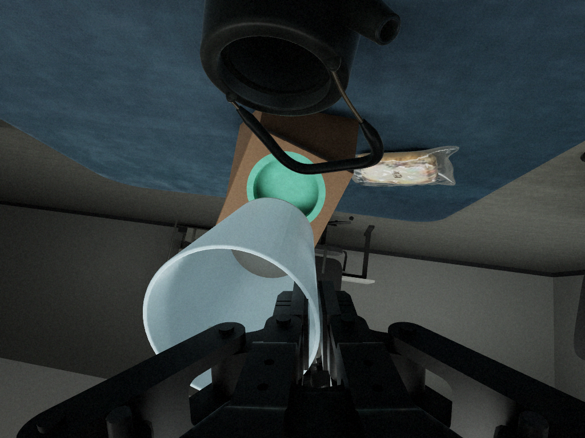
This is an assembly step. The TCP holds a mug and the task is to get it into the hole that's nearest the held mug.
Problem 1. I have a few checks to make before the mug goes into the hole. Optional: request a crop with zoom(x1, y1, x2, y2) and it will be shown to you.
zoom(130, 110, 420, 400)
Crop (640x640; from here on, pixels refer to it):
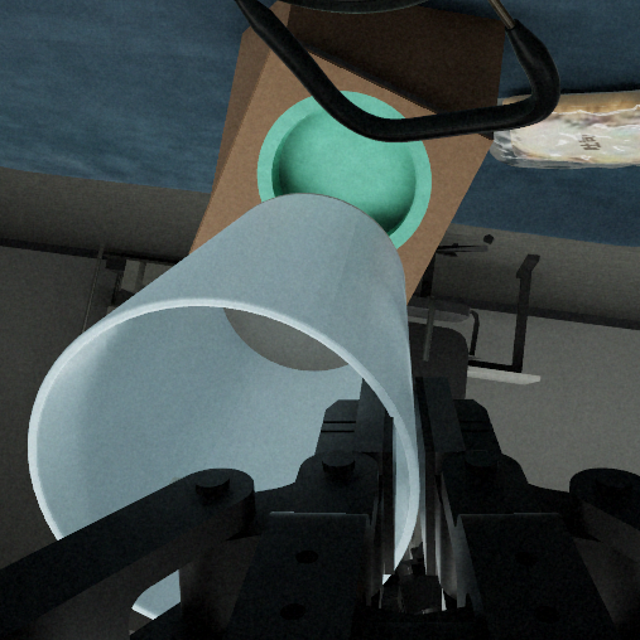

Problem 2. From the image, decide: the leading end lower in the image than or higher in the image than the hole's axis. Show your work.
Leading end at (309, 285), hole at (342, 180)
Gap along the axis ≈ 93.2 mm
Pushed straight in, it lands at (355, 213)
Its miss has a component of 32.0 px toward the bottom of the picture
Scale that way ≈ 2.2 px/mm
Offset = 32.0 / 2.2 = 14.5 mm
=> lower

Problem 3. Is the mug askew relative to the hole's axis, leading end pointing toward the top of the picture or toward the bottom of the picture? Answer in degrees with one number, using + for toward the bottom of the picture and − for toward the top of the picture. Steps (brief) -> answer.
Leading end at (309, 285)
50 mm back along its center line: (277, 354)
If it were straight, that would be at (266, 352)
The difference has a component of 1.5 px toward the bottom of the picture
At about 3.49 px/mm, that's 1.5 / 3.49 = 0.4 mm
Its tail end leans asin(0.4 / 50) = 0° that way
=> 0

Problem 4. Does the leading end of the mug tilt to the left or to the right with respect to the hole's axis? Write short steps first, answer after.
Leading end at (309, 285)
50 mm back along its center line: (277, 354)
If it were straight, that would be at (266, 352)
The difference has a component of 11.2 px to the right
At about 3.73 px/mm, that's 11.2 / 3.73 = 3.0 mm
Its tail end leans asin(3.0 / 50) = 3° that way, so its leading end points to the left
=> left
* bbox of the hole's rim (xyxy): [271, 106, 416, 250]
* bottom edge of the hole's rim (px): (343, 250)
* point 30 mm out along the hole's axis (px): (329, 196)
